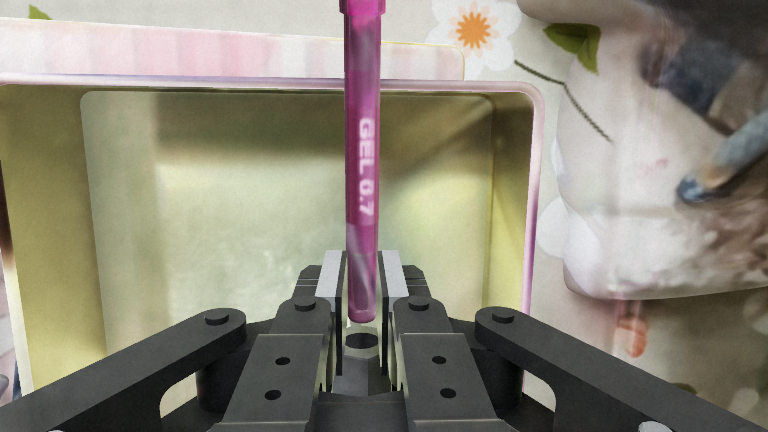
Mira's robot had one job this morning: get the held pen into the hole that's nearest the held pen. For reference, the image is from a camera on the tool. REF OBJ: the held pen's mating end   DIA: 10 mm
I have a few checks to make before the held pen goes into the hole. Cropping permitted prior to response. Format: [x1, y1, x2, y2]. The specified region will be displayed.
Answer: [280, 210, 440, 370]
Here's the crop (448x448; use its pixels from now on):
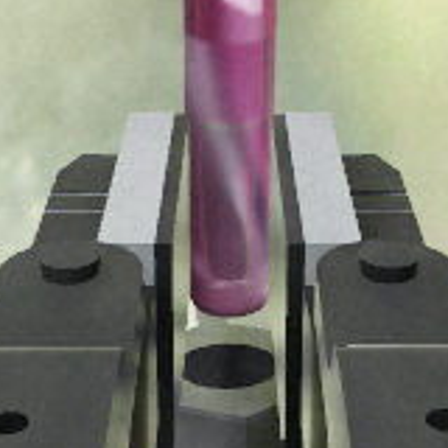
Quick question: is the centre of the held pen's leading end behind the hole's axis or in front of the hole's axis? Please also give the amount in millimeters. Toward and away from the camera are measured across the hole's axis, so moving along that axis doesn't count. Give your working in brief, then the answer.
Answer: Leading end at [229, 303], hole at [227, 365]
Gap along the axis ≈ 6.9 mm
Pushed straight in, it lands at [229, 358]
Its miss has a component of 7.1 px away from the viewer
Scale that way ≈ 3.82 px/mm
Offset = 7.1 / 3.82 = 1.9 mm
Final answer: 1.9 mm behind
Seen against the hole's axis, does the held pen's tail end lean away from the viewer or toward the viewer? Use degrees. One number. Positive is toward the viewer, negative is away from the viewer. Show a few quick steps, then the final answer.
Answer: If it were straight, the held pen would be seen about 67° from end-on
It's seen about 60° from end-on
Its tail end leans 67 - 60 = 7° toward the viewer, so its leading end points away from the viewer
Final answer: 7
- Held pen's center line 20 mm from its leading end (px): [230, 145]
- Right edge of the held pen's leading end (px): [269, 303]
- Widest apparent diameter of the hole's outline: 103 px
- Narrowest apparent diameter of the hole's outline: 46 px
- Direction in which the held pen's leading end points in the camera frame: [-0.02, 0.95, 0.32]
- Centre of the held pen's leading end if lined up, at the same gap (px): [227, 310]
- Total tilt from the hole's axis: 7°
